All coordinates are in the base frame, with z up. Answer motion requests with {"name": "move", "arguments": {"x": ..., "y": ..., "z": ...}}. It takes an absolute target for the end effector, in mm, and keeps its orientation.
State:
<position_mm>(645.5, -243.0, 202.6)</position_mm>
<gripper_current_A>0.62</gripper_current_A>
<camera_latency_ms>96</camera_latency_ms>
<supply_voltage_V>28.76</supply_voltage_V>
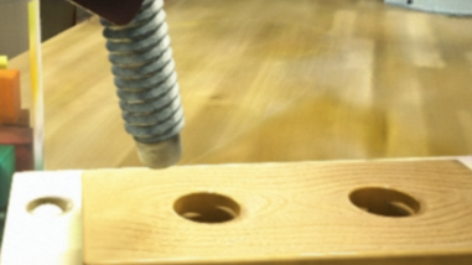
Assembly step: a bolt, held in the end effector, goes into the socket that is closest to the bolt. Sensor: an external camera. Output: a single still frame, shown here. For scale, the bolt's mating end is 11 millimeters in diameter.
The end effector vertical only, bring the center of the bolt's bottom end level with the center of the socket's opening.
{"name": "move", "arguments": {"x": 645.5, "y": -243.0, "z": 190.1}}
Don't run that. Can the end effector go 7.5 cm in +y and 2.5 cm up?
{"name": "move", "arguments": {"x": 645.5, "y": -168.0, "z": 227.6}}
